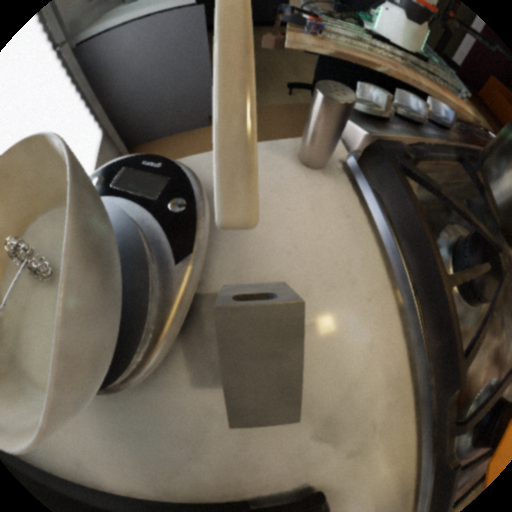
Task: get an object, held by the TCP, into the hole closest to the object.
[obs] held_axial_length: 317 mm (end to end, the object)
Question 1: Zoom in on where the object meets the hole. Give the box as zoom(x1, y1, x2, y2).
zoom(130, 120, 400, 390)
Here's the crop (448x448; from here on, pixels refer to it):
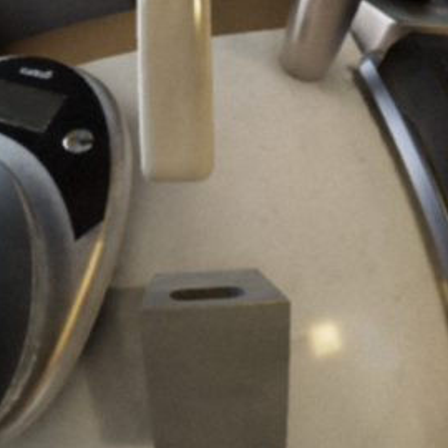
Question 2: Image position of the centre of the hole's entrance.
[207, 293]
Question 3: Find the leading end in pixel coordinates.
[178, 182]
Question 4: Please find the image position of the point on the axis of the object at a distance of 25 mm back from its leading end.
[174, 63]
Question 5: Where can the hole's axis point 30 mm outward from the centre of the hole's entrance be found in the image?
[200, 152]
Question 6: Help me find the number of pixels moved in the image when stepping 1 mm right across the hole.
4.6
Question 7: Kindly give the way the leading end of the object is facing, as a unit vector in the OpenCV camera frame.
[0.03, 0.97, 0.25]
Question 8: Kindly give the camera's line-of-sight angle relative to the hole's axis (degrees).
76 degrees
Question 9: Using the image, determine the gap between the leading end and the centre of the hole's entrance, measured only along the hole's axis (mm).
23.9 mm
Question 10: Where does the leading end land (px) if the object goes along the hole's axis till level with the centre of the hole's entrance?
[184, 294]
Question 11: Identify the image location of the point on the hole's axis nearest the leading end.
[202, 181]
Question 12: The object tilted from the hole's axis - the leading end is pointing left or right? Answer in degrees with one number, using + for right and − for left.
0
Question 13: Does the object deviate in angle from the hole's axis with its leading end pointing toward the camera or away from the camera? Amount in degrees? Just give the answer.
Away, 10 degrees
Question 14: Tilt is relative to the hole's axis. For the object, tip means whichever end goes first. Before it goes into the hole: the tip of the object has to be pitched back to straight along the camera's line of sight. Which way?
Toward the lens
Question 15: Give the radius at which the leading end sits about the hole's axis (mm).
4.9 mm
